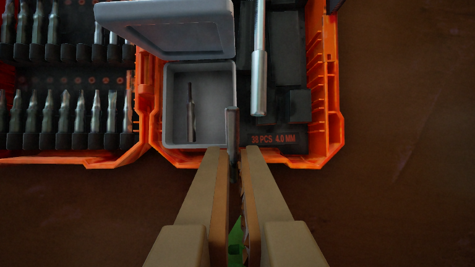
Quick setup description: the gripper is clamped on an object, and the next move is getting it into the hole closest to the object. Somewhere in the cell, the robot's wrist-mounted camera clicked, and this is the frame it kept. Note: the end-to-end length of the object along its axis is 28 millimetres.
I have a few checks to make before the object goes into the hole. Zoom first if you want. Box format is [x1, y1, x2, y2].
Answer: [130, 77, 320, 267]
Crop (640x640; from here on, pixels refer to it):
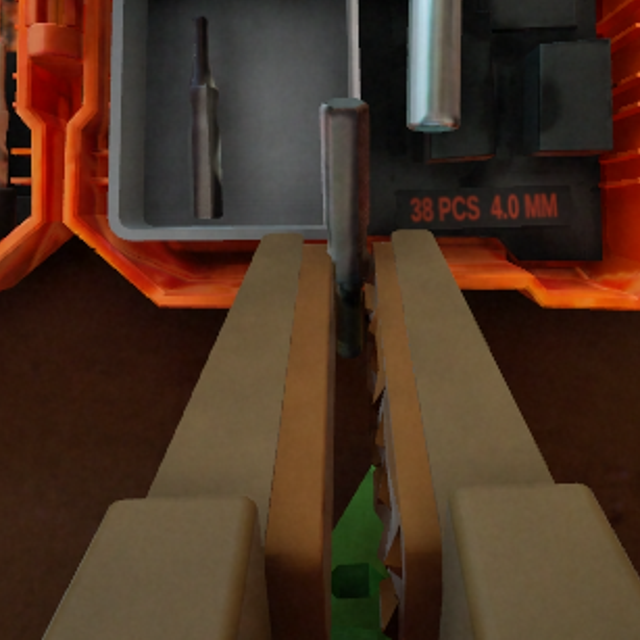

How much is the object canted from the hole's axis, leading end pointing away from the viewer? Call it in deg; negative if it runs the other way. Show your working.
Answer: If it were straight, the object would be seen about 77° from end-on
It's seen about 51° from end-on
Its rear end leans 77 - 51 = 26° toward the viewer, so its leading end points away from the viewer
Final answer: +26

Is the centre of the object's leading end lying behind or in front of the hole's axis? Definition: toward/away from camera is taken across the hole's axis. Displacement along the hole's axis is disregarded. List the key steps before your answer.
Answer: Leading end at (349, 352), hole at (353, 580)
Gap along the axis ≈ 19.2 mm
Pushed straight in, it lands at (356, 531)
Its miss has a component of 48.4 px away from the viewer
Scale that way ≈ 5.68 px/mm
Offset = 48.4 / 5.68 = 8.5 mm
Final answer: Behind

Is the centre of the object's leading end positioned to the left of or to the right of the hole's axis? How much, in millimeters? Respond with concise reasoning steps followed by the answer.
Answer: Leading end at (349, 352), hole at (353, 580)
Gap along the axis ≈ 19.2 mm
Pushed straight in, it lands at (356, 531)
Its miss has a component of 4.6 px to the right
Scale that way ≈ 9.92 px/mm
Offset = 4.6 / 9.92 = 0.5 mm
Final answer: 0.5 mm right
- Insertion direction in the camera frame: [0.04, 1.00, -0.04]
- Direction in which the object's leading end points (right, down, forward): [0.01, 0.92, 0.40]
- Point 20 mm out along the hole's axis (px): (345, 364)
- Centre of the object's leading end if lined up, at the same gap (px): (345, 373)
